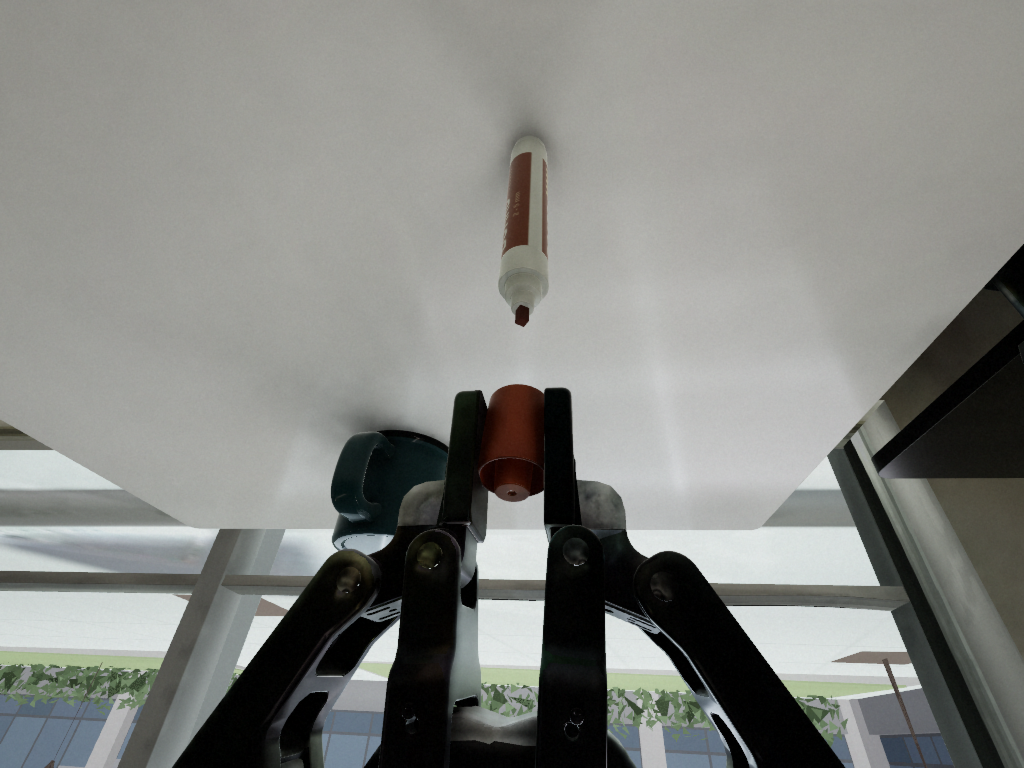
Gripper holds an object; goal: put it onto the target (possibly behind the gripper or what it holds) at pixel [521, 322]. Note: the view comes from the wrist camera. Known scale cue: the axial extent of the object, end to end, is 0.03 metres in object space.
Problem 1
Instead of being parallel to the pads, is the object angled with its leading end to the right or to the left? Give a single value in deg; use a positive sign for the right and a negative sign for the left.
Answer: 1
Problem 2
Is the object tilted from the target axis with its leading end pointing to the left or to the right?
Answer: Right
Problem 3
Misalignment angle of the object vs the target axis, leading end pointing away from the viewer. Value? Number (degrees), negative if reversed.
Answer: 7
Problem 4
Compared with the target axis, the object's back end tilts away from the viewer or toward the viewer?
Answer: Toward
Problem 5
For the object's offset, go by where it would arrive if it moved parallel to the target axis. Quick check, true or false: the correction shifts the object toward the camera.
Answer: True
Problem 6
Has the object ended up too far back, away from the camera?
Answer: Yes
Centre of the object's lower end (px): (519, 404)
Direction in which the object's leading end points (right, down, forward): [0.08, -0.71, 0.70]
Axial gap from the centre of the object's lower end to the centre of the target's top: 29.1 mm
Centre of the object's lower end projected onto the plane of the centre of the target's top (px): (522, 333)
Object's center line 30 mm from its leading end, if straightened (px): (515, 499)
